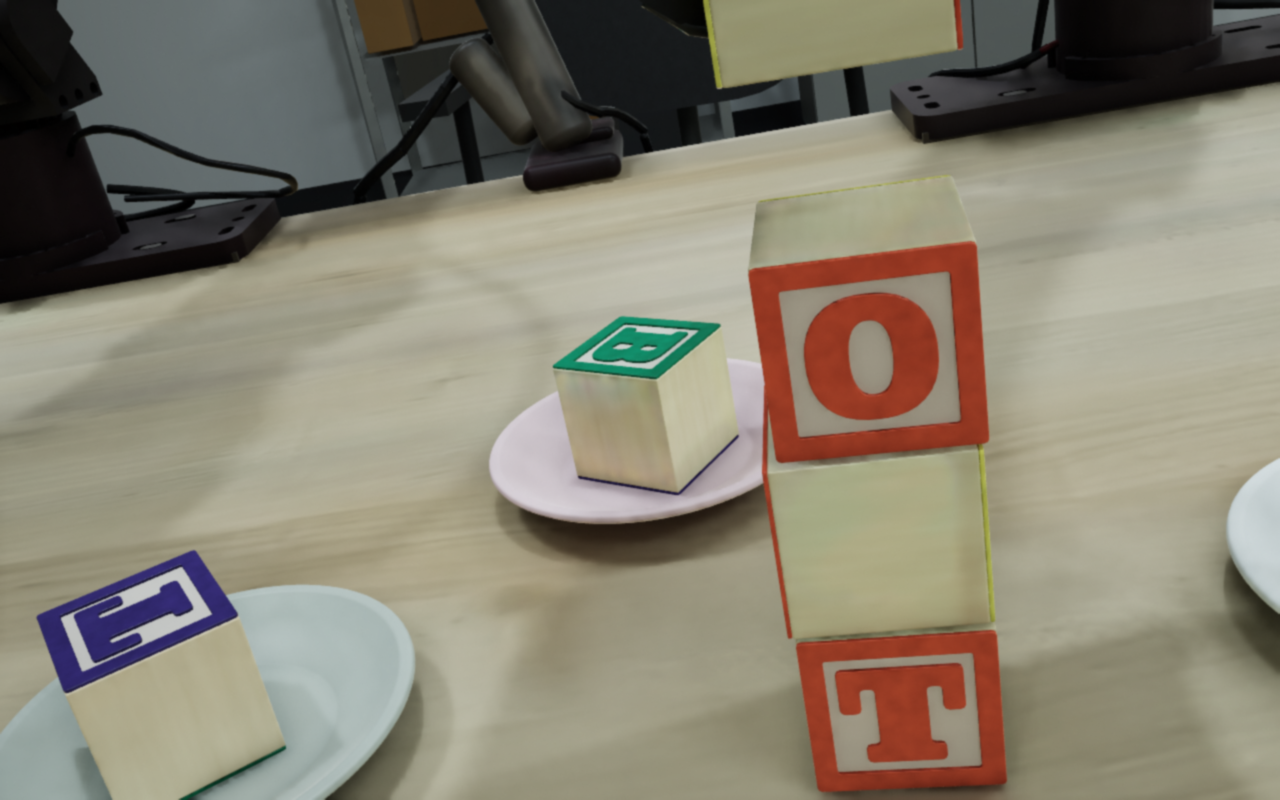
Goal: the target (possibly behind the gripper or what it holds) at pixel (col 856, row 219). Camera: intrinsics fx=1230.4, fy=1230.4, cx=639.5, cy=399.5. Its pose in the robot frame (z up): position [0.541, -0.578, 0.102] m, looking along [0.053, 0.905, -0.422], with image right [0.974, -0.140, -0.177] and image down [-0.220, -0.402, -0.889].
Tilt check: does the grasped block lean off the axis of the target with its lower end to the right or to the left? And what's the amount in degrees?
0°
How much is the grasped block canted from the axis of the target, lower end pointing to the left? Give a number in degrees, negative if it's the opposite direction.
0
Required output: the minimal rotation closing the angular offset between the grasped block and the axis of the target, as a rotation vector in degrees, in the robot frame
[3, 0, 0]
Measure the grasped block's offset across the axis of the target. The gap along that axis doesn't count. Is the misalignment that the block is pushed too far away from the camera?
Yes
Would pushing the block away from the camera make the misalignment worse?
Yes
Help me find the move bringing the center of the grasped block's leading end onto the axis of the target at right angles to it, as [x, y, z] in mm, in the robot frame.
[-0.7, -3.1, 0.0]
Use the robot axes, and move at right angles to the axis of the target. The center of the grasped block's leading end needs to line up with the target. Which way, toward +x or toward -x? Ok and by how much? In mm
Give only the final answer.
-x, 0.7 mm
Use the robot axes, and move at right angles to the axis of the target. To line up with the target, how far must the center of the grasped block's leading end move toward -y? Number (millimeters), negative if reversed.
3.1
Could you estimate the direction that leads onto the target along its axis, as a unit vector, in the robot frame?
[0.00, 0.00, -1.00]
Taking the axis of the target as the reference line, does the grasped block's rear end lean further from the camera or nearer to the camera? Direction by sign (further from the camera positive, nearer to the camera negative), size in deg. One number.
3
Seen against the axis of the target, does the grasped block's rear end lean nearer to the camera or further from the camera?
further
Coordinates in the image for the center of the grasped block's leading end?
[836, 52]
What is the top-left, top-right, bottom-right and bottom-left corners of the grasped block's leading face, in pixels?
[732, 54], [942, 19], [964, 50], [716, 90]
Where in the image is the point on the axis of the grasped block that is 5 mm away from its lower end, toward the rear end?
[832, 14]
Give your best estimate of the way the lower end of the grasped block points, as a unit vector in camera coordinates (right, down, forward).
[0.18, 0.91, 0.38]
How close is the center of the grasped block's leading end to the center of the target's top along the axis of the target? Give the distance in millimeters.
22.2 mm
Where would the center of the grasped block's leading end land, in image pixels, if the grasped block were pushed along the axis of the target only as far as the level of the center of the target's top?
[854, 212]
